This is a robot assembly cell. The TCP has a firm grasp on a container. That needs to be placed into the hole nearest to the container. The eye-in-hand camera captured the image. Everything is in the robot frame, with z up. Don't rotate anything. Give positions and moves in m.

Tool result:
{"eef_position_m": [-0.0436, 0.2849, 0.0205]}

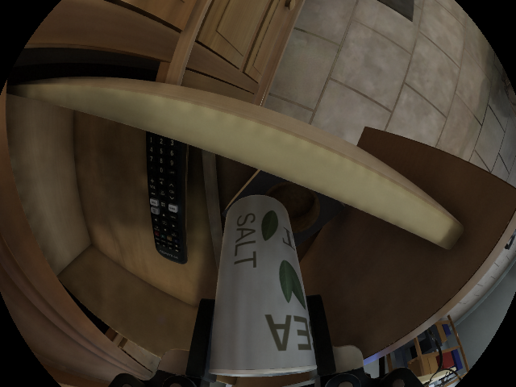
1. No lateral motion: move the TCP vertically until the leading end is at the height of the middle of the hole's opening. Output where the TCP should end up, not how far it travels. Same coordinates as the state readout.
[-0.0436, 0.2849, -0.0033]
